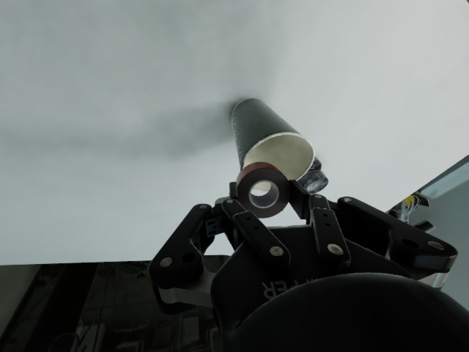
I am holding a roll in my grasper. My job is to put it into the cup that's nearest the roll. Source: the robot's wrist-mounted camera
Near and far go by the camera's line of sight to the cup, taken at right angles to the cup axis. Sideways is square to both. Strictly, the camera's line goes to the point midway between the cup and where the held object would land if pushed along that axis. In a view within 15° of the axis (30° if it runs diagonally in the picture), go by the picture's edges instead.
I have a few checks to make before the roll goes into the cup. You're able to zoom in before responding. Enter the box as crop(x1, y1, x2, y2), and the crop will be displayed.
crop(140, 30, 350, 240)
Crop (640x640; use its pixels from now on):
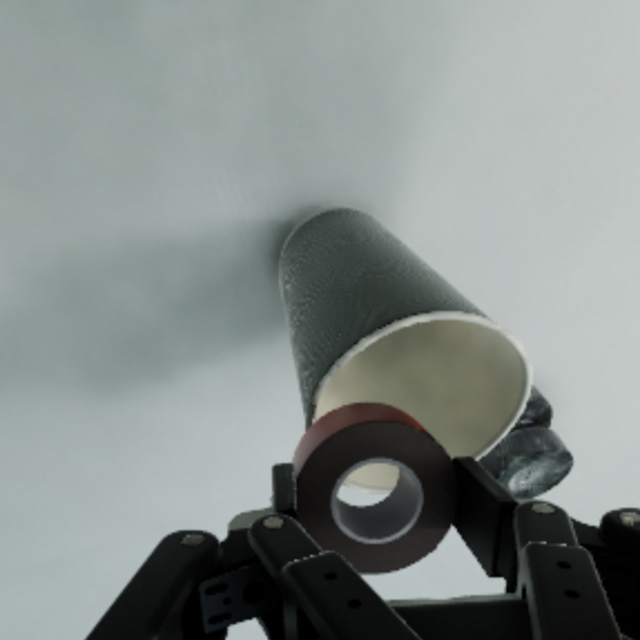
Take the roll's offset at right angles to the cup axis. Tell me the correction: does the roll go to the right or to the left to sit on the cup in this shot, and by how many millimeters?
To the right, 27 millimeters
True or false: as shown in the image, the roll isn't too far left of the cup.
False
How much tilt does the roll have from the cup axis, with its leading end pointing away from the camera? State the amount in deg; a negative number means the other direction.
27.1
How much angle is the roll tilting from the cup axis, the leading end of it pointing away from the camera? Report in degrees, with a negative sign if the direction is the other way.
27.1
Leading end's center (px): [364, 474]
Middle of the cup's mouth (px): [419, 415]
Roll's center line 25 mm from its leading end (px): [377, 501]
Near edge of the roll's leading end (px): [329, 411]
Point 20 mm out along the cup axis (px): [439, 451]
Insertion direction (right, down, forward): [-0.19, -0.68, 0.71]
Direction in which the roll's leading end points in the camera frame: [-0.03, -0.30, 0.95]
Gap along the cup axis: 18 mm
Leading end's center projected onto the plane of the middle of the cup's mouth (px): [350, 440]
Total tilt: 27.4 deg
